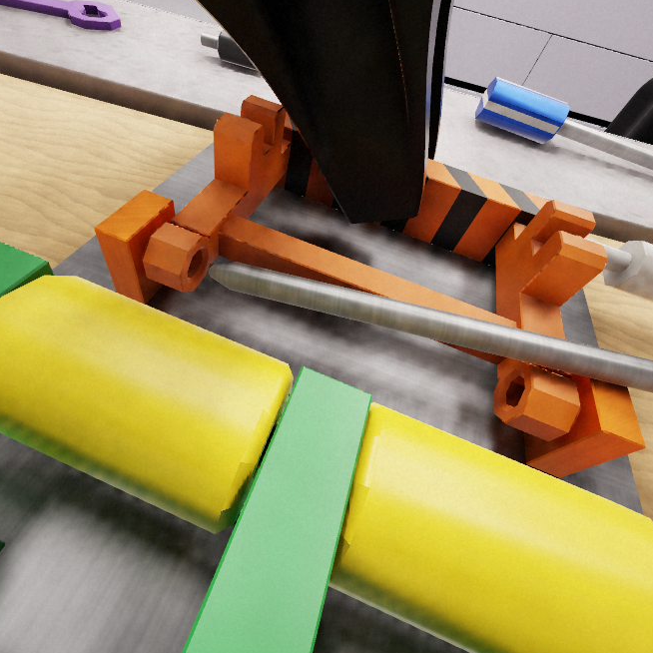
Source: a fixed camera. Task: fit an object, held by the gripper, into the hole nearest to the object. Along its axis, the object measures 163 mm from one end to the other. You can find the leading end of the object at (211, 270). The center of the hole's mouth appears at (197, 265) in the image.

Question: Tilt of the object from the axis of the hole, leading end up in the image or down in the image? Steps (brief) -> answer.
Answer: Leading end at (211, 270)
50 mm back along its center line: (448, 327)
If it were straight, that would be at (437, 360)
The difference has a component of 34.4 px up in the image
At about 5.04 px/mm, that's 34.4 / 5.04 = 6.8 mm
Its back end leans asin(6.8 / 50) = 8° that way, so its leading end points down in the image
Answer: Down

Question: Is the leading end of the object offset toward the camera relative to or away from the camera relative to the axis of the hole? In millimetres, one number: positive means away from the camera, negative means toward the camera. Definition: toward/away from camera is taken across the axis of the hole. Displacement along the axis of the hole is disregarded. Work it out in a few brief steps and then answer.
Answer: Leading end at (211, 270), hole at (197, 265)
Gap along the axis ≈ 4.9 mm
Pushed straight in, it lands at (190, 262)
Its miss has a component of 8.4 px toward the camera
Scale that way ≈ 1.9 px/mm
Offset = 8.4 / 1.9 = 4.4 mm
Answer: -4.4
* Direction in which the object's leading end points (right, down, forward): [-0.97, -0.23, 0.10]
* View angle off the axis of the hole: 67 deg
